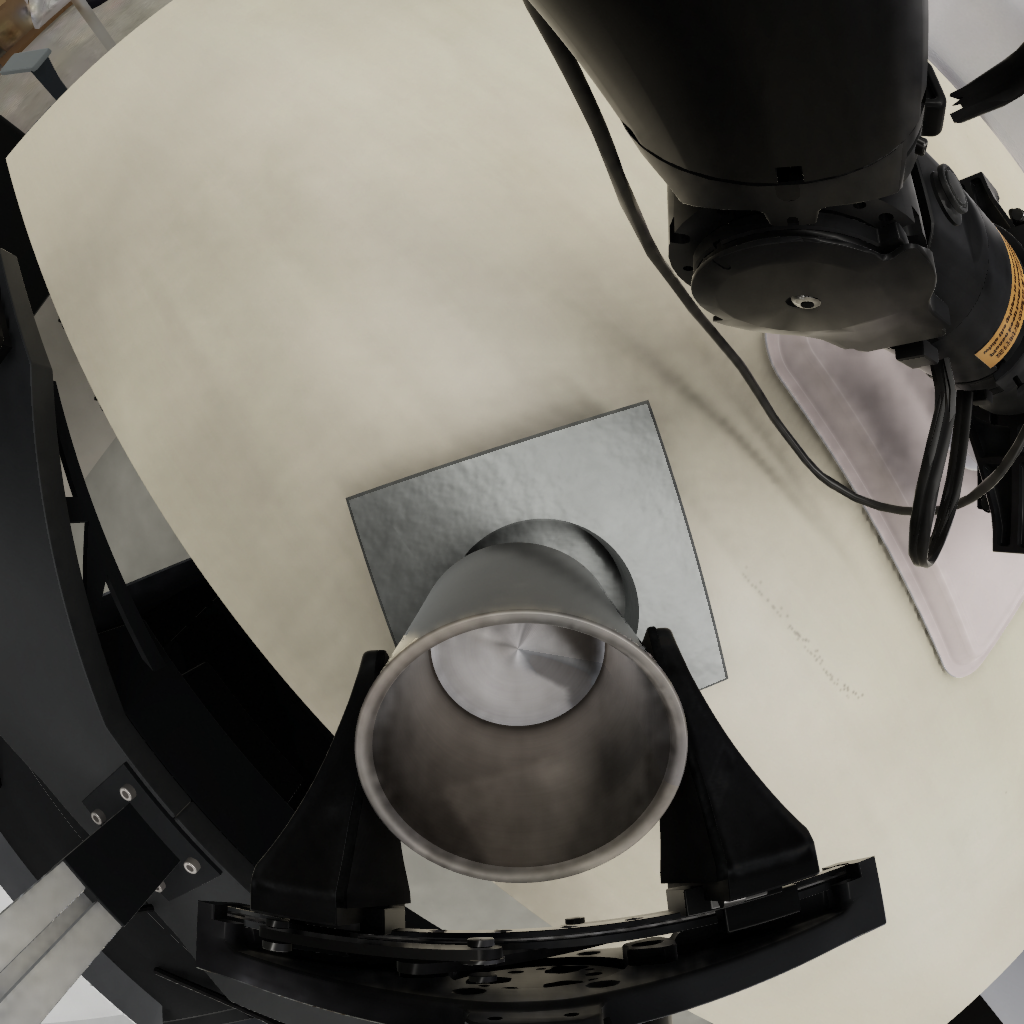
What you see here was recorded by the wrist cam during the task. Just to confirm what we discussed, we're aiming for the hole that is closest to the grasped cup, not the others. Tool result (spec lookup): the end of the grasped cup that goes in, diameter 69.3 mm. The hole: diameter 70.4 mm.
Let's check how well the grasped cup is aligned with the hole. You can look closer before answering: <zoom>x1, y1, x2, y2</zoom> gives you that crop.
<zoom>280, 400, 650, 770</zoom>
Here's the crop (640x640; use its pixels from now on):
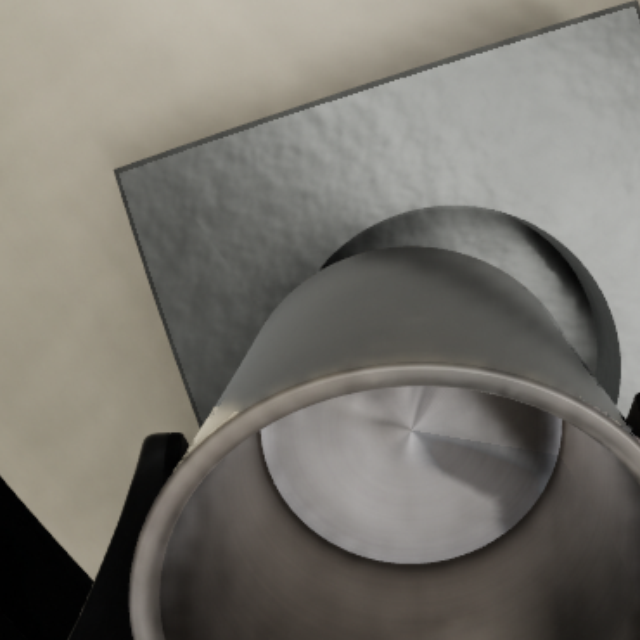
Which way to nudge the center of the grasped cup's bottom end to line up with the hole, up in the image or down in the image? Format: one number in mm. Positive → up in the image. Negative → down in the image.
7.0
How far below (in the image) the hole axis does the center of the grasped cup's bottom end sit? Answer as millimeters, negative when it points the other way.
7.0
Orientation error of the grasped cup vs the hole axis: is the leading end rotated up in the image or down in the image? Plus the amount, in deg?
up, 5°
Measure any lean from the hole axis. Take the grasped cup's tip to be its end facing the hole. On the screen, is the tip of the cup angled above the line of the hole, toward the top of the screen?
Yes
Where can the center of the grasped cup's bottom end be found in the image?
(411, 416)
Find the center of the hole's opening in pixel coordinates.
(453, 377)
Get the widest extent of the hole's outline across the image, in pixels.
340 px
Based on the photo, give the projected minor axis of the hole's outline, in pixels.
328 px
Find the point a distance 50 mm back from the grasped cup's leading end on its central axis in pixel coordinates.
(415, 529)
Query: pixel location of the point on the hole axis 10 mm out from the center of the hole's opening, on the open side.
(456, 388)
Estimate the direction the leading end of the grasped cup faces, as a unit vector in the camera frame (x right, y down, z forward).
[0.00, -0.10, 1.00]
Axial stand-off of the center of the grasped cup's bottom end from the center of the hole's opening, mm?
Hard to tell when looking along the axis: probably 1 to 21 mm. A side view would help.
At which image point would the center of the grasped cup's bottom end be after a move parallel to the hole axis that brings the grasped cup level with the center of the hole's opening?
(410, 410)
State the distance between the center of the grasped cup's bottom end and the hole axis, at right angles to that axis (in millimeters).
11.2 mm
